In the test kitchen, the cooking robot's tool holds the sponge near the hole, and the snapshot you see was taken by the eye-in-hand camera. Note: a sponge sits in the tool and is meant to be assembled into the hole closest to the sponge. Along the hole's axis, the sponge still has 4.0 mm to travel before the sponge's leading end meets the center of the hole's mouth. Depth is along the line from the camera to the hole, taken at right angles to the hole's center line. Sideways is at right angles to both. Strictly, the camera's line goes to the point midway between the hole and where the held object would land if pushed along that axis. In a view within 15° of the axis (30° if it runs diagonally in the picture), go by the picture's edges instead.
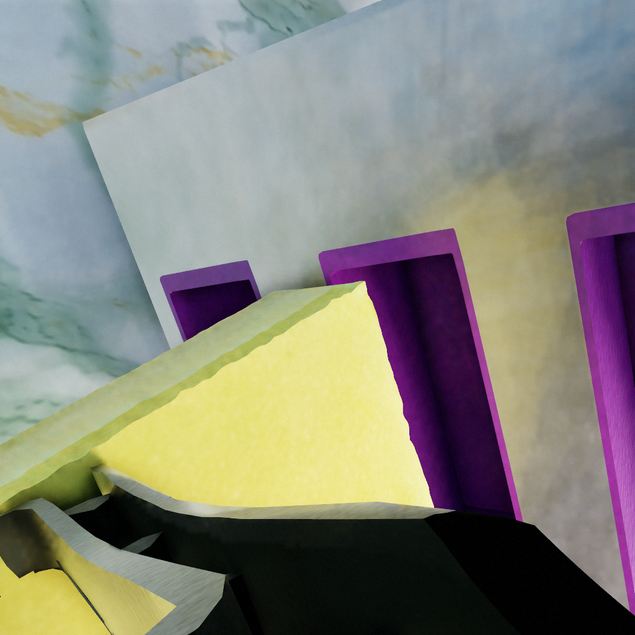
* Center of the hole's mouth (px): (437, 450)
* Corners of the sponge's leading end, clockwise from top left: (279, 284), (370, 279), (472, 623), (384, 587)
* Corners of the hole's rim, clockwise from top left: (327, 269), (456, 252), (538, 617), (423, 593)
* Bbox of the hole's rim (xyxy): [327, 252, 538, 617]
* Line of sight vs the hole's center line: 42°
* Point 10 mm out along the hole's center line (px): (415, 485)
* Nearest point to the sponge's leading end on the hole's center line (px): (429, 463)
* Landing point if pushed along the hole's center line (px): (387, 445)
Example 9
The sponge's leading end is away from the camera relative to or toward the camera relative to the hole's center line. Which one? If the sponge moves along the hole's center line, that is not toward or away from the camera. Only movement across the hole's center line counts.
Away
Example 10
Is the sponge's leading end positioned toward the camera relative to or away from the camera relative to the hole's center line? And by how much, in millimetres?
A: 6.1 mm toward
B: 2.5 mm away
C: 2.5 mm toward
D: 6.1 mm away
D
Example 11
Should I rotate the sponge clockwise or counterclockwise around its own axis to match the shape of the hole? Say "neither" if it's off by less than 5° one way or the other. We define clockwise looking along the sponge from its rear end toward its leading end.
neither
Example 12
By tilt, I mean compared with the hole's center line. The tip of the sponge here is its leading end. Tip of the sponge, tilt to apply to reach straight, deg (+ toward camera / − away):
-8°
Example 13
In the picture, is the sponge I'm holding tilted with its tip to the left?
No
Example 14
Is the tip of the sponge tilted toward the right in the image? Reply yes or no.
yes
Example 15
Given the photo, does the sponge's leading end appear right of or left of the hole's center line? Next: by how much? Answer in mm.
Left, 7.8 mm
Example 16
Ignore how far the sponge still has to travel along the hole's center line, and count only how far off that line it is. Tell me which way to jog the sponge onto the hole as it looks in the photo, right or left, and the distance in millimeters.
Right, 7.8 millimeters
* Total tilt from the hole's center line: 12°
